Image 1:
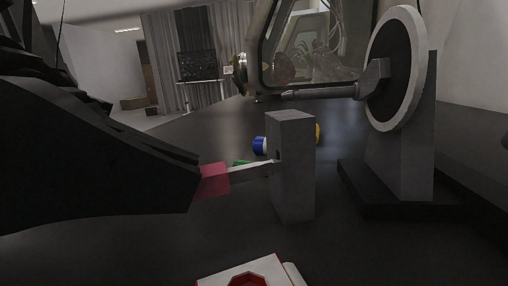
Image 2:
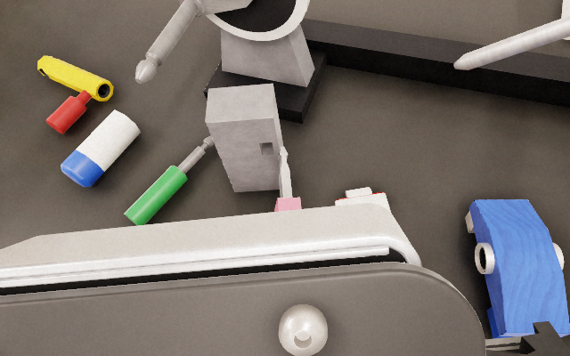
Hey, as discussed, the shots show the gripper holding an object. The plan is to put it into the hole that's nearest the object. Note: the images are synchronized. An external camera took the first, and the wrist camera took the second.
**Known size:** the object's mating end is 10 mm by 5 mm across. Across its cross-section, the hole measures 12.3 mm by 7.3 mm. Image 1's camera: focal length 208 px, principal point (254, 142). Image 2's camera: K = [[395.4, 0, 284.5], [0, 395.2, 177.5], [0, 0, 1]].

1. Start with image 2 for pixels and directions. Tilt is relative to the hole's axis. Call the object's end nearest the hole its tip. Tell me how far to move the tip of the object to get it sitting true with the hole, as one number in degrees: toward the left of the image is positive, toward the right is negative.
-3°
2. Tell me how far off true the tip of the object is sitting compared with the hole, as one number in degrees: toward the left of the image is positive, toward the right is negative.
3°
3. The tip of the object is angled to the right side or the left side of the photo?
It is angled to the left side.
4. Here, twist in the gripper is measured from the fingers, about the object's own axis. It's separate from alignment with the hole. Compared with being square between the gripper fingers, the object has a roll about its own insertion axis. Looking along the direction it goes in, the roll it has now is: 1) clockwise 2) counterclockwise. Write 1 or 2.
1
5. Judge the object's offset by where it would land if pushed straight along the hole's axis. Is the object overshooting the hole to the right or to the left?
right
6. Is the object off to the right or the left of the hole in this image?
The right
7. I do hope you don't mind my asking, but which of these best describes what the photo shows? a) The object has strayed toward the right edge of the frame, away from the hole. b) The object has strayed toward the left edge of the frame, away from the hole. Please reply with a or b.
a
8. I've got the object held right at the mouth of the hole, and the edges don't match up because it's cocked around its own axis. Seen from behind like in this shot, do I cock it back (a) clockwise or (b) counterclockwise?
b
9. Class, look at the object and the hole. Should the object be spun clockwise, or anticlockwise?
anticlockwise
